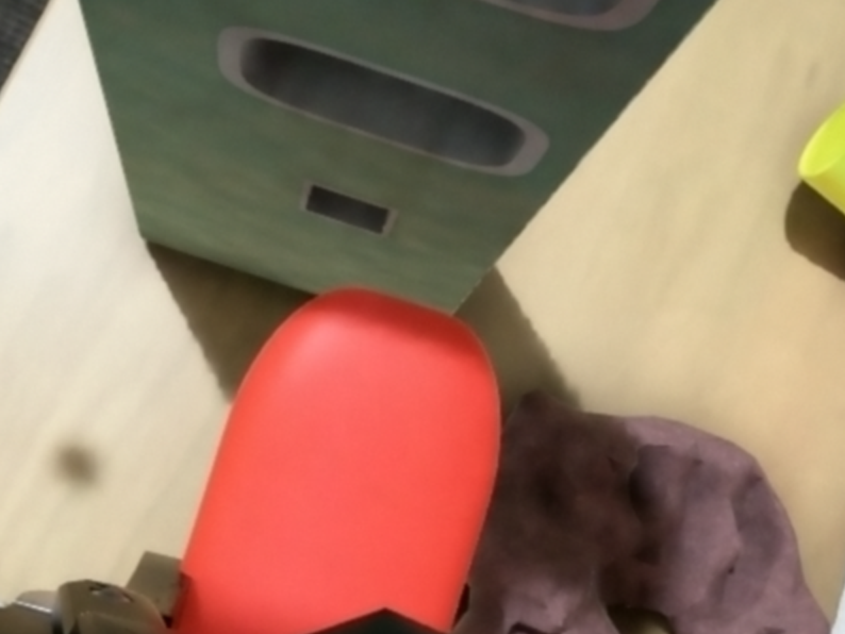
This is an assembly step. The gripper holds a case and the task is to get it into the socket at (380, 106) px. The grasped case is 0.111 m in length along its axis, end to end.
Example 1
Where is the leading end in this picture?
(406, 301)
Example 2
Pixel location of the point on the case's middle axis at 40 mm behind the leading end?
(324, 568)
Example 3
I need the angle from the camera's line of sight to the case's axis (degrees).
88°
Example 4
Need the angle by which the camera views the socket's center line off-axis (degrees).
67°
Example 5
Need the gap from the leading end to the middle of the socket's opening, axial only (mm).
20.2 mm
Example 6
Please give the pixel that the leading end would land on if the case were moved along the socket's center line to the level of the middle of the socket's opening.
(447, 167)
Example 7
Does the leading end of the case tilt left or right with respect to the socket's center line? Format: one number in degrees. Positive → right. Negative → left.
0
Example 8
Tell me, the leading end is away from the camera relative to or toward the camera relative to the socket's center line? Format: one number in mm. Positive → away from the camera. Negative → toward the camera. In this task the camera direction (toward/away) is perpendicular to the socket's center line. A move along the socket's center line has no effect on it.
13.6
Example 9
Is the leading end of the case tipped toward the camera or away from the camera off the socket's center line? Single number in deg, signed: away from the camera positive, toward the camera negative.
-13
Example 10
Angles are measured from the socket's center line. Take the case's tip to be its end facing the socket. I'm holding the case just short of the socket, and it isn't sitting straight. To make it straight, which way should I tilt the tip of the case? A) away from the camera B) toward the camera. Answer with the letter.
A
